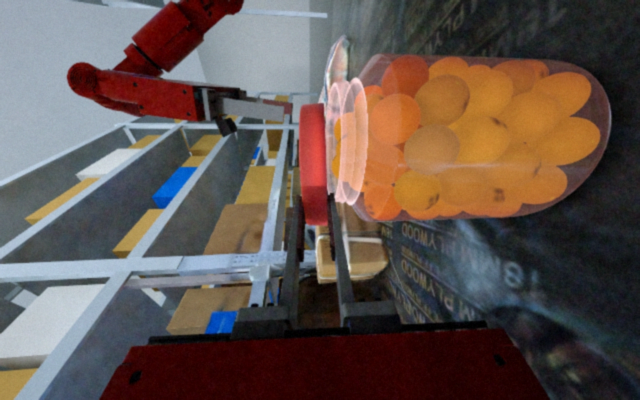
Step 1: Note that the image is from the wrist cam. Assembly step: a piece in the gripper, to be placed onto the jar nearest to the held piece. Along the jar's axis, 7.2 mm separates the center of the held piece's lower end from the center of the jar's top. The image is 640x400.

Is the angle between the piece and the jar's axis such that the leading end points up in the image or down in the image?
Up
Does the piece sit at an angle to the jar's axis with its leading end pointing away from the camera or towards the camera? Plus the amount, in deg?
Towards, 5 degrees
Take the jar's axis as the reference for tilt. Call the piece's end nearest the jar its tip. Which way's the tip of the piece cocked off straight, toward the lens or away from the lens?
Toward
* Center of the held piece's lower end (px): (325, 167)
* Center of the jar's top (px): (331, 146)
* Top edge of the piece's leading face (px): (323, 104)
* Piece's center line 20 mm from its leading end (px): (306, 167)
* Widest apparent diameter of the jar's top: 119 px
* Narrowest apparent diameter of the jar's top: 17 px
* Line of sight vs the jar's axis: 82 degrees
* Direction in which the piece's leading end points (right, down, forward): [1.00, -0.03, -0.01]
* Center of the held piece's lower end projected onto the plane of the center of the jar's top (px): (331, 167)
